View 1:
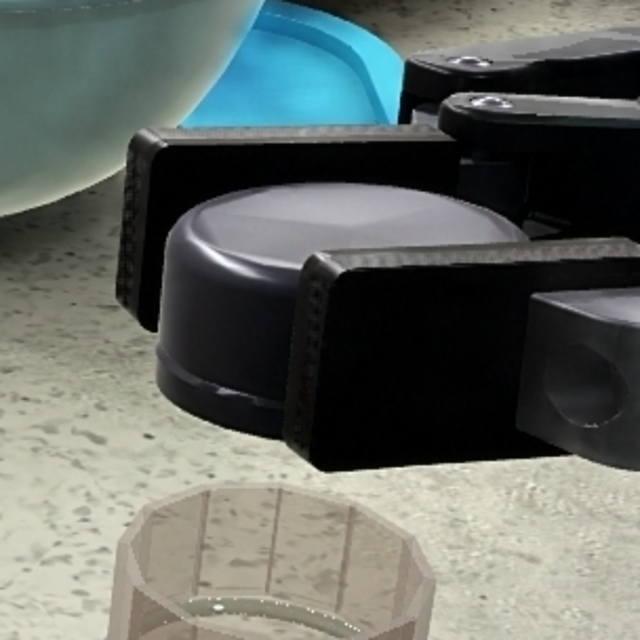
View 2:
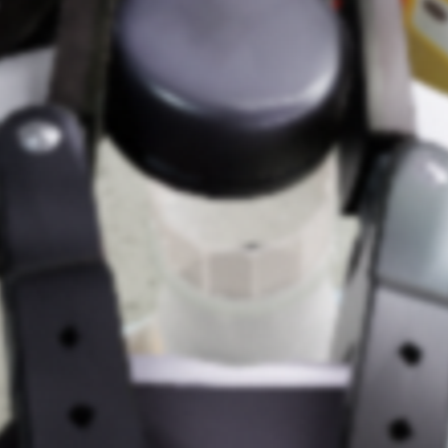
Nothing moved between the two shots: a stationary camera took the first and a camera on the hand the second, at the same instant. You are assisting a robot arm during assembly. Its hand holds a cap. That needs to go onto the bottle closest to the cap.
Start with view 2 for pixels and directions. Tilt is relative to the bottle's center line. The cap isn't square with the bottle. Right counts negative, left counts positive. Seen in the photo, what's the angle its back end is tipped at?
-9°

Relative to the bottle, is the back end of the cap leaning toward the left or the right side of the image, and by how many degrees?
Toward the right side, 9 degrees

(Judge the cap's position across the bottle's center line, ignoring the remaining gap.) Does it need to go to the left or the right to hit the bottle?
right

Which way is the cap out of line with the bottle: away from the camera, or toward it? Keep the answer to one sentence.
It is out of line toward the camera.

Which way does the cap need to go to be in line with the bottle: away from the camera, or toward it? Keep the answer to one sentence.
It needs to go away from the camera.
